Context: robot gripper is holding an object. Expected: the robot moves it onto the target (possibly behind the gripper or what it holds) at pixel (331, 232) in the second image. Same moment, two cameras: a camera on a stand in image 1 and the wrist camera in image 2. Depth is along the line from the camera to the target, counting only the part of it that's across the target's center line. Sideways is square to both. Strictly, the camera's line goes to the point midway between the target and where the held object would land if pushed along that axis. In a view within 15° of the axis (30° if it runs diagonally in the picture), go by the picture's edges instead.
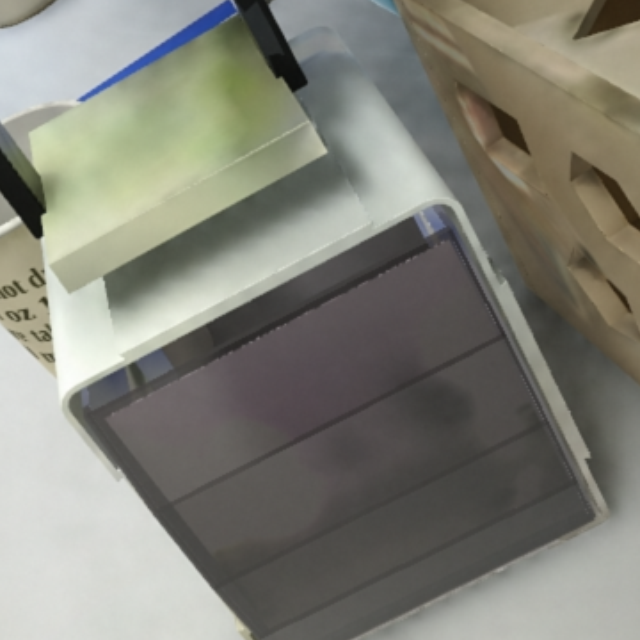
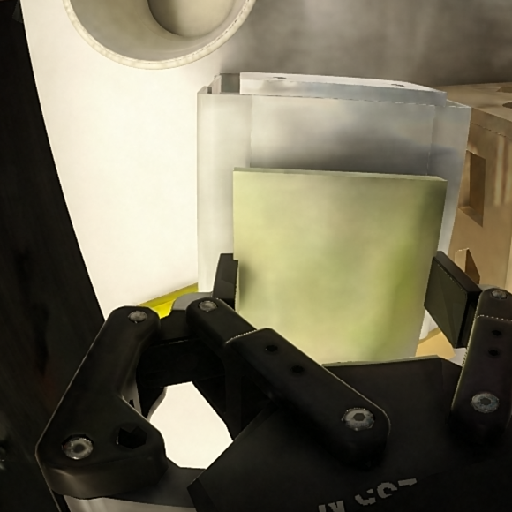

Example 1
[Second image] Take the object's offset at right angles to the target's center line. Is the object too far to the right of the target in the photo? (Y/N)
N

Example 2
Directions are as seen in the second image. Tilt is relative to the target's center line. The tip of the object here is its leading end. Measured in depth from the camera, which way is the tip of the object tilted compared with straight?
Away from the camera

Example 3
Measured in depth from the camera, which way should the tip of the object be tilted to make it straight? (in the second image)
Toward the camera

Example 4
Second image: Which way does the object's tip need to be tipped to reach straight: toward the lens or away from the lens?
Toward the lens, by 1.6°.

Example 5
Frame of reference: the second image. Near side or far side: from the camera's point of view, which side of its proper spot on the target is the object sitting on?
Far side

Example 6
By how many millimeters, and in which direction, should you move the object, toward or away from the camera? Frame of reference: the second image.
7.6 mm toward the camera
